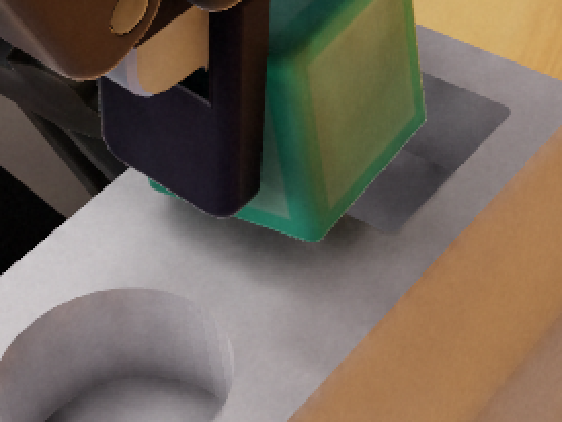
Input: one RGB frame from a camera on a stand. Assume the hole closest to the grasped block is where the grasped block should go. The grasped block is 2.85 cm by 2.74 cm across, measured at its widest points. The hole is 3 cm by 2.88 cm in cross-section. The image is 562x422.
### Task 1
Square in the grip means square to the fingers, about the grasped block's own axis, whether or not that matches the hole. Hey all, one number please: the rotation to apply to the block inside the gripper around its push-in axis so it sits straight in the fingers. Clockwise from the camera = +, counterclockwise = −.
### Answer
5°

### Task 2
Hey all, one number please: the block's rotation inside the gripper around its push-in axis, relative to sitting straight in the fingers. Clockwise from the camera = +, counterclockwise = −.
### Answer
-5°

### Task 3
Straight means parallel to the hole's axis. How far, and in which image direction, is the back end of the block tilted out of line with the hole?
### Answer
3° to the left

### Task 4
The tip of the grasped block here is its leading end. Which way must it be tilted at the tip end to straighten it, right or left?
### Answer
left

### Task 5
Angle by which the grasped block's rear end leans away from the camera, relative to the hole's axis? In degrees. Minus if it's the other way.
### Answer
+3

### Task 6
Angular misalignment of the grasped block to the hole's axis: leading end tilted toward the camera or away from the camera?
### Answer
Toward

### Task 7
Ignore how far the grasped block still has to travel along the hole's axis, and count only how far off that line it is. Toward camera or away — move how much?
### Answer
7.2 mm away from the camera.

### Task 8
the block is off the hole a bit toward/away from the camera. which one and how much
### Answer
toward, 7.2 mm

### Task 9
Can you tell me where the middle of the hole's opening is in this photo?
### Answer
(370, 132)

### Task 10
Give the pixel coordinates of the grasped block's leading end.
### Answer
(290, 155)

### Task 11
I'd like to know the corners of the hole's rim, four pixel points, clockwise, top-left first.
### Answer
(221, 155), (350, 42), (515, 109), (393, 235)

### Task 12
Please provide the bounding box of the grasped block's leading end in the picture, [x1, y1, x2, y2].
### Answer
[145, 73, 431, 249]

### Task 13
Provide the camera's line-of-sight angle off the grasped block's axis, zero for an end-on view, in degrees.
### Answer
52 degrees

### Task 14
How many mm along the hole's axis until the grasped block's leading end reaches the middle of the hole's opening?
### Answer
3.3 mm

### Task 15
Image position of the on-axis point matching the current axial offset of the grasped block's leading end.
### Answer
(368, 113)

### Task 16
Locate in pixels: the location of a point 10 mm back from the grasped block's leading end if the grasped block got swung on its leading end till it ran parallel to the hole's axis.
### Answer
(284, 98)

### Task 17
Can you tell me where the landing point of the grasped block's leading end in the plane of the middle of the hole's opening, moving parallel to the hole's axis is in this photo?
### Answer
(292, 173)

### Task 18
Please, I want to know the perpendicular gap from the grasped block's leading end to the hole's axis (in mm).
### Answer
13.2 mm
